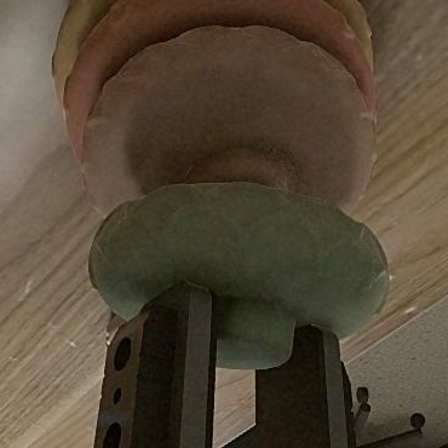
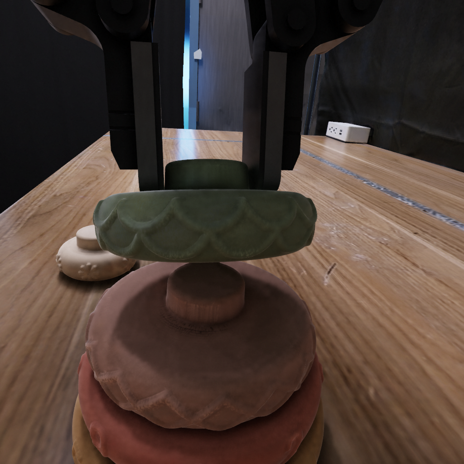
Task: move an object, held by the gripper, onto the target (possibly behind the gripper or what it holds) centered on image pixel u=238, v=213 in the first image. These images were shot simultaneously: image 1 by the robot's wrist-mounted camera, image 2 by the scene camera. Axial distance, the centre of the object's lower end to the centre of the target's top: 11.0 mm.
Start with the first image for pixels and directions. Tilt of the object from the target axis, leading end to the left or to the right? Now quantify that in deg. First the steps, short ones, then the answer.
Leading end at [242, 246]
20 mm back along its center line: [234, 327]
If it were straight, that would be at [252, 316]
The difference has a component of 18.9 px to the left
At about 4.6 px/mm, that's 18.9 / 4.6 = 4.1 mm
Its back end leans asin(4.1 / 20) = 12° that way, so its leading end points to the right
=> 12 deg right
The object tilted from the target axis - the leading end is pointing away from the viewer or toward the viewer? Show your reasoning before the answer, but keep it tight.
If it were straight, the object would be seen about 49° from end-on
It's seen about 64° from end-on
Its back end leans 64 - 49 = 15° away from the viewer, so its leading end points toward the viewer
=> toward
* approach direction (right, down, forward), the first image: [-0.12, -0.75, 0.65]
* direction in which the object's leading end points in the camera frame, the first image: [0.07, -0.90, 0.44]
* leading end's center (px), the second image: [208, 247]
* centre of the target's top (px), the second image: [206, 277]
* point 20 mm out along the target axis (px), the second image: [208, 221]
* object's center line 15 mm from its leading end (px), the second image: [207, 200]
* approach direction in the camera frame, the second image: [-0.07, 0.92, 0.39]
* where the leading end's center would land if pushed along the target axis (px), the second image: [206, 277]
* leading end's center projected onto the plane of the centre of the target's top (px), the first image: [238, 212]
